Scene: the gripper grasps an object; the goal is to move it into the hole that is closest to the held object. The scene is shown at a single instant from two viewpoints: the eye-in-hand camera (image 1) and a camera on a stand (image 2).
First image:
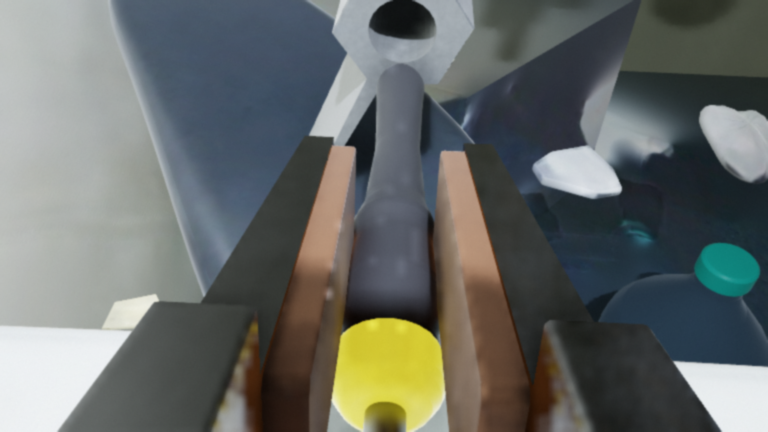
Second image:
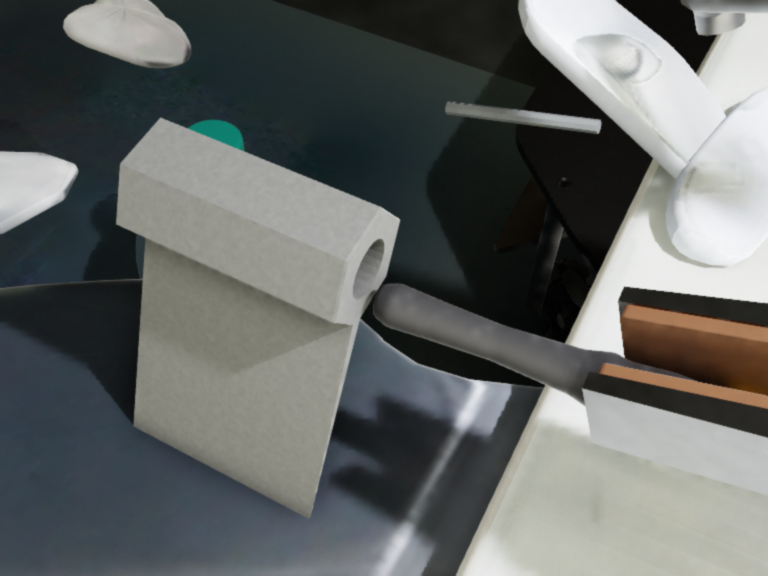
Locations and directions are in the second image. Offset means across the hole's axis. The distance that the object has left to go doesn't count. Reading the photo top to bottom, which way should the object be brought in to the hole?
Toward the top
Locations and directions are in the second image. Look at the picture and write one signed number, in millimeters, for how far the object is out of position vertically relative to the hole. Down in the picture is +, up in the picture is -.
+4.7 mm
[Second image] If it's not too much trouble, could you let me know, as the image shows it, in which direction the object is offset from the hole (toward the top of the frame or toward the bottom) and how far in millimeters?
Toward the bottom of the frame, 4.7 mm
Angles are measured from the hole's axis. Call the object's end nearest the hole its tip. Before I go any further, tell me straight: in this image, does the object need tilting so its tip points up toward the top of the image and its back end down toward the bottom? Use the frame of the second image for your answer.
Yes
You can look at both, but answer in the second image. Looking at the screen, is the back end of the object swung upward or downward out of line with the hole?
upward
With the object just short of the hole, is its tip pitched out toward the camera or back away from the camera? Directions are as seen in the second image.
Back away from the camera
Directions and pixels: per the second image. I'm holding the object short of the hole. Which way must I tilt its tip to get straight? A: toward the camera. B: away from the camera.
A
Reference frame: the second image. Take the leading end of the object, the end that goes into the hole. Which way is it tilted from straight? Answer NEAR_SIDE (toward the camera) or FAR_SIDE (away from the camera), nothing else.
FAR_SIDE
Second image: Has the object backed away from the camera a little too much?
Yes
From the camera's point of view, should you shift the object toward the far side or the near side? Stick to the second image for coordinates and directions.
The near side
